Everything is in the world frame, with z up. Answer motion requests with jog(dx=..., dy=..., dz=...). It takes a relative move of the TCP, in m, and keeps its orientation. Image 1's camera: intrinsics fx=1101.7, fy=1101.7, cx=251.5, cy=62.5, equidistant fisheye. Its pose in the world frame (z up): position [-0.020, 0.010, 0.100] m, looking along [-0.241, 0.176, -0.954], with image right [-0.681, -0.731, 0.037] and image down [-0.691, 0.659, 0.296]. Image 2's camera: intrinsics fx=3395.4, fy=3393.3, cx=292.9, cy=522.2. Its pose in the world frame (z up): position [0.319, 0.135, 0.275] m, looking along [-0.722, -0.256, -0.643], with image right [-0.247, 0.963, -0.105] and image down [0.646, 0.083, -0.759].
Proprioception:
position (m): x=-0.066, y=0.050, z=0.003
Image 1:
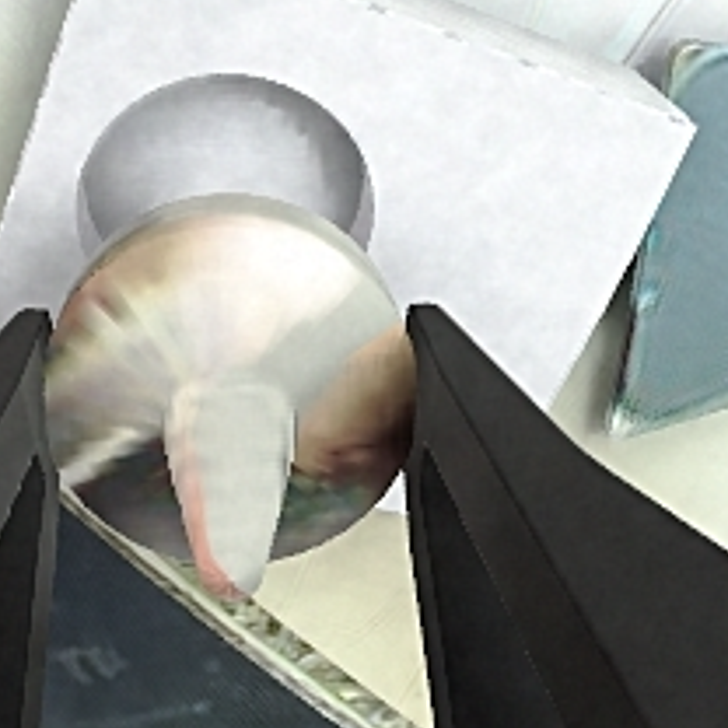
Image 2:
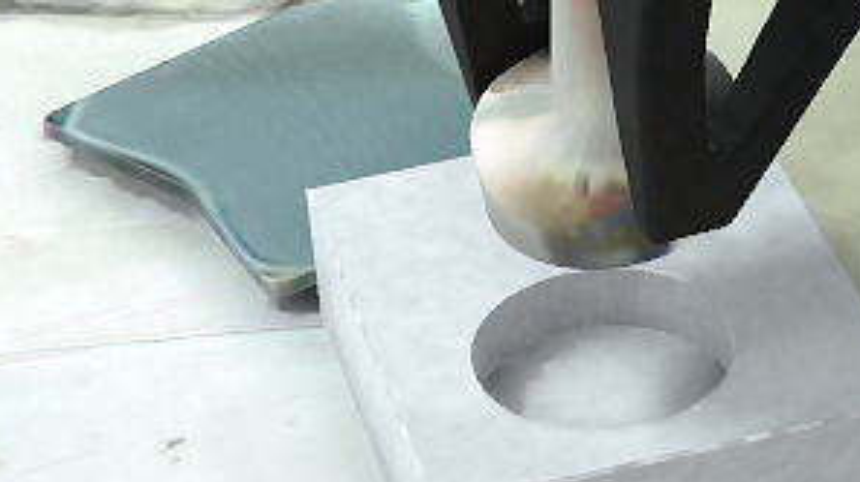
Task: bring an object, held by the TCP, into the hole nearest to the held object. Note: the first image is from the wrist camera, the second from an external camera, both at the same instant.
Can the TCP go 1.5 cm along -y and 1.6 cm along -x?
jog(dx=-0.016, dy=-0.015, dz=0.000)
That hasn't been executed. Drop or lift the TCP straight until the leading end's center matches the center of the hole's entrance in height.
jog(dx=0.000, dy=0.000, dz=-0.027)
